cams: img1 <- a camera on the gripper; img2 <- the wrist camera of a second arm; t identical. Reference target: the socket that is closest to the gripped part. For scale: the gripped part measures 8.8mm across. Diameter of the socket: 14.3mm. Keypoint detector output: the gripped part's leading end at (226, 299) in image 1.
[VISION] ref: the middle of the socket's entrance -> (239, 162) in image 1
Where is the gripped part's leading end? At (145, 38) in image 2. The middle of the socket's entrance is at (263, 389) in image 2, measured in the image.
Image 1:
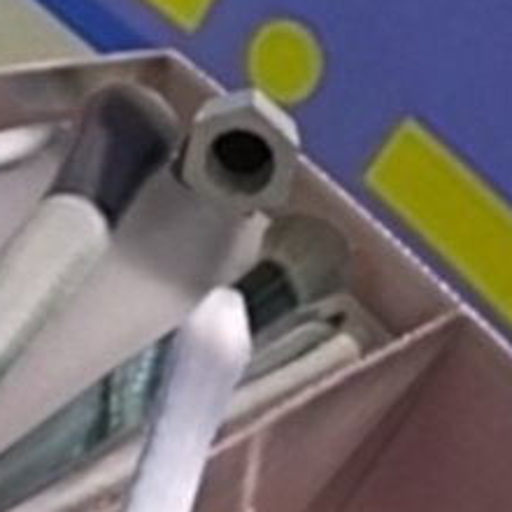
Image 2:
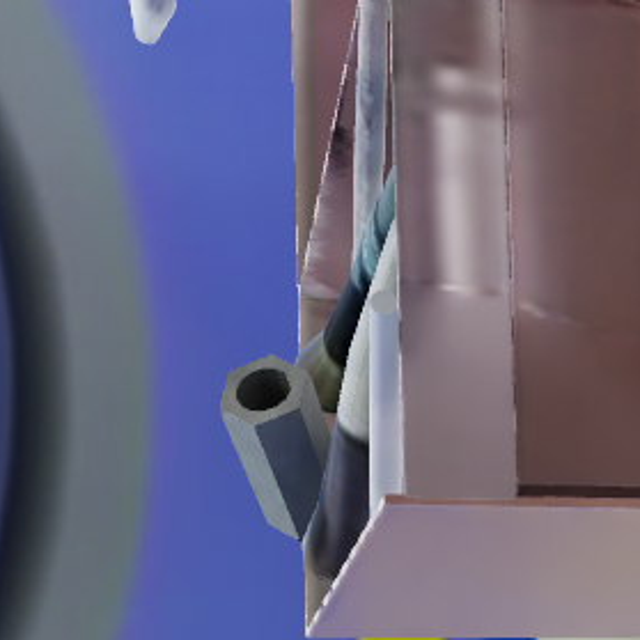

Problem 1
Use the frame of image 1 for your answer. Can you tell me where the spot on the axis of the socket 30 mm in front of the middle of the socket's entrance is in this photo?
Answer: (235, 186)

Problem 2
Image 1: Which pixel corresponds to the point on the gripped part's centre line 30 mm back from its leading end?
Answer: (162, 487)

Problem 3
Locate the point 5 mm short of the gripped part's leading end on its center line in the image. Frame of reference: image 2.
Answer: (149, 14)

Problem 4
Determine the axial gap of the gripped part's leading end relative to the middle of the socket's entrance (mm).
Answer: 94.6 mm

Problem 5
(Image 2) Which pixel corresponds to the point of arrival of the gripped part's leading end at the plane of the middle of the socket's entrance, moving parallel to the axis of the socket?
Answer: (273, 381)

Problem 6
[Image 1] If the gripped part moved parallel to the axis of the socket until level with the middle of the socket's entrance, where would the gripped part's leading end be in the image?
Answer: (243, 179)

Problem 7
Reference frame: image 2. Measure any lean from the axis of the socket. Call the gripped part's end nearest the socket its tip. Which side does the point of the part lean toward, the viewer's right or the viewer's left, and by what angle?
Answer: The viewer's left, 27.9°

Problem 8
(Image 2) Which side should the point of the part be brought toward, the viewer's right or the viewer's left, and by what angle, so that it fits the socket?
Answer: The viewer's right, 27.9°

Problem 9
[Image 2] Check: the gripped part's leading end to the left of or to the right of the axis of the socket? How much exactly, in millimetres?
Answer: right, 3.0 mm

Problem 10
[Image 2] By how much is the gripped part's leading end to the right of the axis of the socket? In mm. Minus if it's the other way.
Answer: 3.0

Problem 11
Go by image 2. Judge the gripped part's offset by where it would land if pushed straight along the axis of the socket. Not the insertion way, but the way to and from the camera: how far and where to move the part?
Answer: 1.7 mm closer to the camera

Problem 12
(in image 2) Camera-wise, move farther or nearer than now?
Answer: Nearer

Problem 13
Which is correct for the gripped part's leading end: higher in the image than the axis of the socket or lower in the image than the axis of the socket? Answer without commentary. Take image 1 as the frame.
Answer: lower

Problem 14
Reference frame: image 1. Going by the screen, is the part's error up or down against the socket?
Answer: The error is down on the screen.
